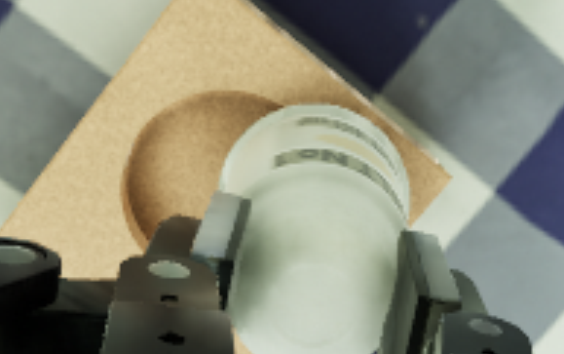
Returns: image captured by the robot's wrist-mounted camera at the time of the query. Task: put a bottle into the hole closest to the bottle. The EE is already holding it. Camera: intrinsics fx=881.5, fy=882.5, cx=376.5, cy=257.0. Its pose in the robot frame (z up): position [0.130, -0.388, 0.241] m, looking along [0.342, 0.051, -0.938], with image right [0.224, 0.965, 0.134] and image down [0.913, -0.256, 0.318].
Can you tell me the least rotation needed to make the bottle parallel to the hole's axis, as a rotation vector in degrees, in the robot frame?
[-4, 2, 0]
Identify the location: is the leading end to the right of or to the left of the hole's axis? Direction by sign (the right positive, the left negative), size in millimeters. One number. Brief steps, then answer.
Leading end at [314, 198], hole at [228, 195]
Gap along the axis ≈ 2.6 mm
Pushed straight in, it lands at [313, 195]
Its miss has a component of 85.4 px to the right
Scale that way ≈ 4.19 px/mm
Offset = 85.4 / 4.19 = 20.4 mm
So: 20.4
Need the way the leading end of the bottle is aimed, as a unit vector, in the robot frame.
[0.03, 0.07, -1.00]
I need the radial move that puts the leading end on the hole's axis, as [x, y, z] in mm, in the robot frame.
[-5.3, -19.7, 0.0]
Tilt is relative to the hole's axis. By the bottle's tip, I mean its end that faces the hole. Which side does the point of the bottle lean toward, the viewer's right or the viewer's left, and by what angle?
The viewer's right, 4°
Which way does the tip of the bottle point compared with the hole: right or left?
Right
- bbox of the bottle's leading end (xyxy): [219, 102, 408, 287]
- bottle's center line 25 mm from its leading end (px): [314, 227]
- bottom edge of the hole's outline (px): [233, 293]
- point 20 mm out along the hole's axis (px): [226, 218]
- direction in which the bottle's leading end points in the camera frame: [-0.06, -0.31, 0.95]
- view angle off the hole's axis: 15 degrees
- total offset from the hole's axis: 20.4 mm
